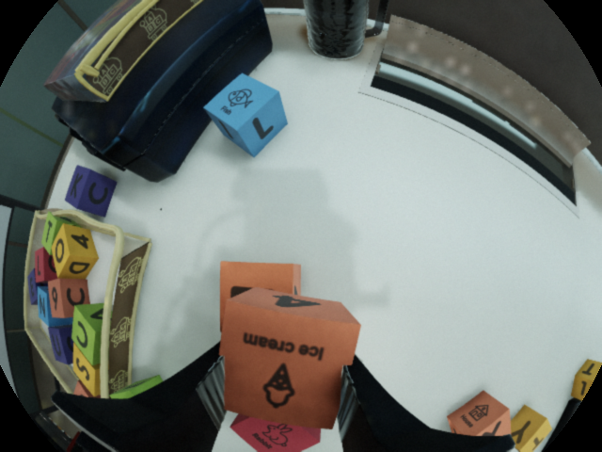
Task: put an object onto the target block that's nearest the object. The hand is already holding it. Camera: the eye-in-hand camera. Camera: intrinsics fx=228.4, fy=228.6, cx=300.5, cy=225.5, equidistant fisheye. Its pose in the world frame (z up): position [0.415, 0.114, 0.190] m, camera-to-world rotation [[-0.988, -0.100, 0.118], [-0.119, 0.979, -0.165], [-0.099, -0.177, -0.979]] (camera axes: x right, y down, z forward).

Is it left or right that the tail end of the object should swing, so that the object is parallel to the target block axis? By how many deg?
left, 4.3°
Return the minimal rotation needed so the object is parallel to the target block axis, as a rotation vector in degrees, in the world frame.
[0, 4, 0]
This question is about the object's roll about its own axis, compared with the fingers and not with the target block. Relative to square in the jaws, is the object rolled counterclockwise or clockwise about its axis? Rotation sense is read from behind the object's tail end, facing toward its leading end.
clockwise
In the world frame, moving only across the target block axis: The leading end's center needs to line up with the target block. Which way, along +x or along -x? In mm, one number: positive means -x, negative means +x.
-27
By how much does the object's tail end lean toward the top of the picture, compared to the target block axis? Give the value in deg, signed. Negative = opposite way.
-1.0
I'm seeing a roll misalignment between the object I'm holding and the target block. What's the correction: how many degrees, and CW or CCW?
9.6° CCW
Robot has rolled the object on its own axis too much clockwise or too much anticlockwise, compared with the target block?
clockwise
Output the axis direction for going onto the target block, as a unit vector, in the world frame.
[0.00, 0.00, -1.00]
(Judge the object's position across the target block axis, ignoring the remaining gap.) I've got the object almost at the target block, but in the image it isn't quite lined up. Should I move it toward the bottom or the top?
top
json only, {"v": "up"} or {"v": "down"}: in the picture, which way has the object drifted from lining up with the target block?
{"v": "down"}
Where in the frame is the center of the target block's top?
[254, 300]
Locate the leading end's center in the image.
[290, 335]
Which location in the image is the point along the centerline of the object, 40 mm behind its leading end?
[283, 365]
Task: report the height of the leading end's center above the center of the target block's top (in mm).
13 mm
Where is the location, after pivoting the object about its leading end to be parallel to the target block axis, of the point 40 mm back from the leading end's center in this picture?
[276, 363]
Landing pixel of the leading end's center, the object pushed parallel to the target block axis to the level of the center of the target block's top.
[293, 330]
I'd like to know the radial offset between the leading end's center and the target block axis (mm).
31 mm
